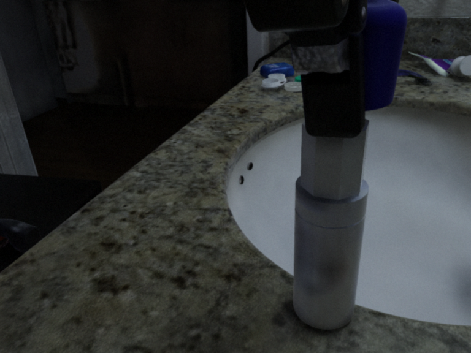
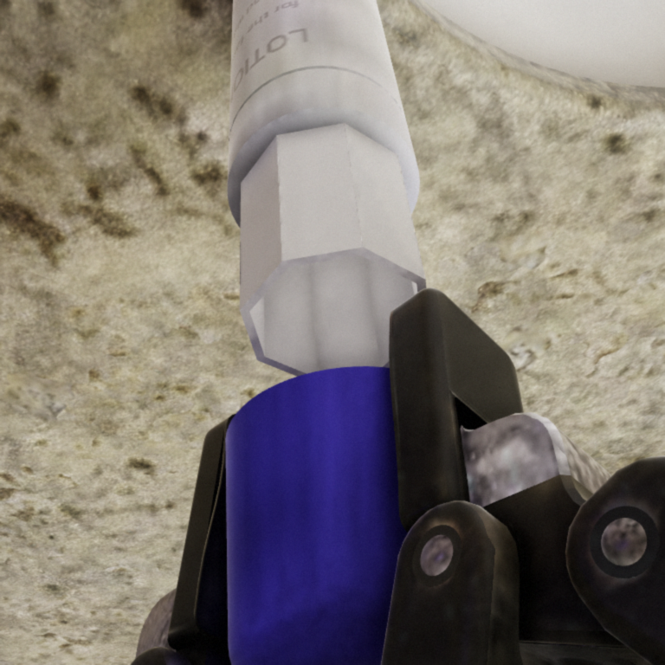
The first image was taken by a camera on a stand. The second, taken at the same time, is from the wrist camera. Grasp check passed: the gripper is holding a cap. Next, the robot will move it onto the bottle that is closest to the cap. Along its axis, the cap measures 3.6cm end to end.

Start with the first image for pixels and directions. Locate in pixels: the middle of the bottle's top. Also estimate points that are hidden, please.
[335, 122]
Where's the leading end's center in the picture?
[348, 94]
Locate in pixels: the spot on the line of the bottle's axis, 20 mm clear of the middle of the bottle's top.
[338, 78]
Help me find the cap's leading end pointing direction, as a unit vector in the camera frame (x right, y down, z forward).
[0.02, 0.84, 0.54]
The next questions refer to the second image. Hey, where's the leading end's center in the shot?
[346, 438]
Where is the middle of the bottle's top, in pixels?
[338, 322]
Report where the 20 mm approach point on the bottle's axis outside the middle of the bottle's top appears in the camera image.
[350, 425]
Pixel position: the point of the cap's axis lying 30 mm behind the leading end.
[369, 642]
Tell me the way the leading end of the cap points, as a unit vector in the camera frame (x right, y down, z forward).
[-0.08, -0.77, 0.63]
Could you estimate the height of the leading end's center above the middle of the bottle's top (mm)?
15.6 mm
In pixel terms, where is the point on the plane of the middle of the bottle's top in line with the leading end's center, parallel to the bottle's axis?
[338, 360]
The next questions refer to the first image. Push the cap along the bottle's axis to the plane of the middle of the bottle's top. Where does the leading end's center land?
[345, 128]
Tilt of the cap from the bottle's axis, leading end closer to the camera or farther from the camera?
farther
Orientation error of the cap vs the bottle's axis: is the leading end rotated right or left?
left
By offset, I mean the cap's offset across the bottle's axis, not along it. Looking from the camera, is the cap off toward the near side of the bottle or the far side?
Near side
